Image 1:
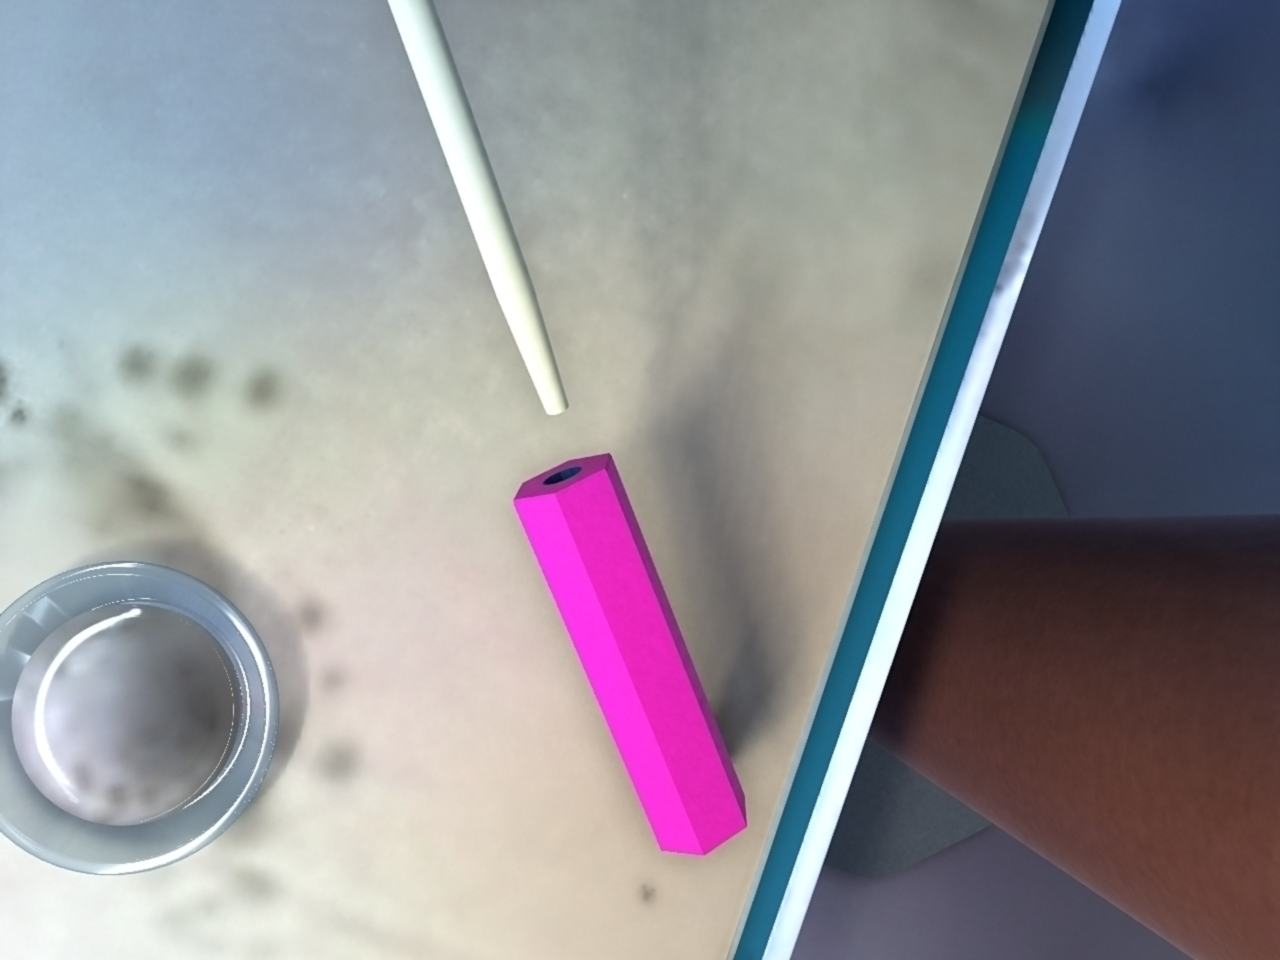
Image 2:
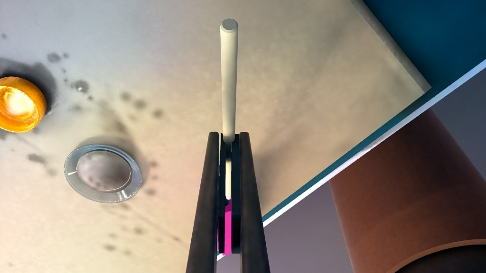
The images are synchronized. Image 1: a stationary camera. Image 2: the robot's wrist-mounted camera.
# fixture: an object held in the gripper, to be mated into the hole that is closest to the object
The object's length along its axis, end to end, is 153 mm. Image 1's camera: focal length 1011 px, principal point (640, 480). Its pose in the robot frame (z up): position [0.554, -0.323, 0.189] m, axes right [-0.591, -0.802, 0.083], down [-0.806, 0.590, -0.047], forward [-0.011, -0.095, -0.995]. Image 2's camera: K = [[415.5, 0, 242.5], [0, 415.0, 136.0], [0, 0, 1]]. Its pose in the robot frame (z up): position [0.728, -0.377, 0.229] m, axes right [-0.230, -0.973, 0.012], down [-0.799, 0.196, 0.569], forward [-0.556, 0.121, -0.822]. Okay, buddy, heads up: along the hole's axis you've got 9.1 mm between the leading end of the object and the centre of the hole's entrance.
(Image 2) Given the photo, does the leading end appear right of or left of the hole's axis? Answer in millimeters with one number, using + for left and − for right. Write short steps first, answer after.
Leading end at (228, 197), hole at (224, 202)
Gap along the axis ≈ 9.1 mm
Pushed straight in, it lands at (229, 205)
Its miss has a component of 4.5 px right
Scale that way ≈ 1.67 px/mm
Offset = 4.5 / 1.67 = 2.7 mm
Answer: -2.7

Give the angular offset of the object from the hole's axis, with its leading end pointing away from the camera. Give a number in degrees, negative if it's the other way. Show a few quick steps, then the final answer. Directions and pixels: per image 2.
Leading end at (228, 197)
50 mm back along its center line: (228, 167)
If it were straight, that would be at (226, 143)
The difference has a component of 21.7 px closer to the camera
At about 1.67 px/mm, that's 21.7 / 1.67 = 13.0 mm
Its rear end leans asin(13.0 / 50) = 15° that way, so its leading end points farther from the camera
Answer: 15

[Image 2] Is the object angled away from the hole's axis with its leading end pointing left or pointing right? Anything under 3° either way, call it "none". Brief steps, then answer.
Leading end at (228, 197)
50 mm back along its center line: (228, 167)
If it were straight, that would be at (226, 143)
The difference has a component of 0.8 px right
At about 2.09 px/mm, that's 0.8 / 2.09 = 0.4 mm
Its rear end leans asin(0.4 / 50) = 0° that way
Answer: none
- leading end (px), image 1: (558, 411)
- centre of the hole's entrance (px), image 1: (562, 475)
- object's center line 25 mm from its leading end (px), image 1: (496, 239)
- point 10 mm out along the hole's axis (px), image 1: (535, 410)
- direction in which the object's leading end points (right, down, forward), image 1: [0.27, 0.82, 0.50]
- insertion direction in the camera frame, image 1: [0.35, 0.90, 0.26]
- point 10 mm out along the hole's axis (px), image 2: (223, 193)
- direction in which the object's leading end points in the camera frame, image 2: [-0.03, 0.41, 0.91]
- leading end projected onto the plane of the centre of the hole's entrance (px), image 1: (582, 471)

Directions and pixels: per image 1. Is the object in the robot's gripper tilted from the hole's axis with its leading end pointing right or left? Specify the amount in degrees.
2° left
